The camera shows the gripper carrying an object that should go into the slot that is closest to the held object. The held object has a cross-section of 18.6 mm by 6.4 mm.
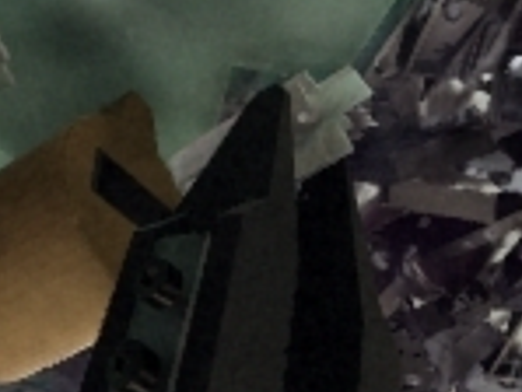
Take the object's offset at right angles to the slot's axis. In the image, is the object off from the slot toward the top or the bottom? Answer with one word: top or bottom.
bottom
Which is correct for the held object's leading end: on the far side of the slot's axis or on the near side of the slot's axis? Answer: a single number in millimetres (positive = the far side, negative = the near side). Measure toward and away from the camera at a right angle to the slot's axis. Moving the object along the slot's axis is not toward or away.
0
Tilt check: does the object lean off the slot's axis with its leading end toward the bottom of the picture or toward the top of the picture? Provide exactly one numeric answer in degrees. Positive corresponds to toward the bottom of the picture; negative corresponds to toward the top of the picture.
3
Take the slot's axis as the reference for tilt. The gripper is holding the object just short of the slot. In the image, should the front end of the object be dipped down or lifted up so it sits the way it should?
up
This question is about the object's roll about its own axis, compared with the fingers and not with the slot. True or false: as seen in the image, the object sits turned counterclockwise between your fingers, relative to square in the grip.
True
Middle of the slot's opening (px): (136, 202)
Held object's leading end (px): (199, 192)
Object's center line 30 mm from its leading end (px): (329, 111)
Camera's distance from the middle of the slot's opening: 12.8 cm
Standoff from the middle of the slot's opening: 14 mm
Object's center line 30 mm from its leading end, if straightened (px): (333, 119)
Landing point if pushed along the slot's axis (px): (145, 221)
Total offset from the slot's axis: 4 mm
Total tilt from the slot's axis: 4 deg
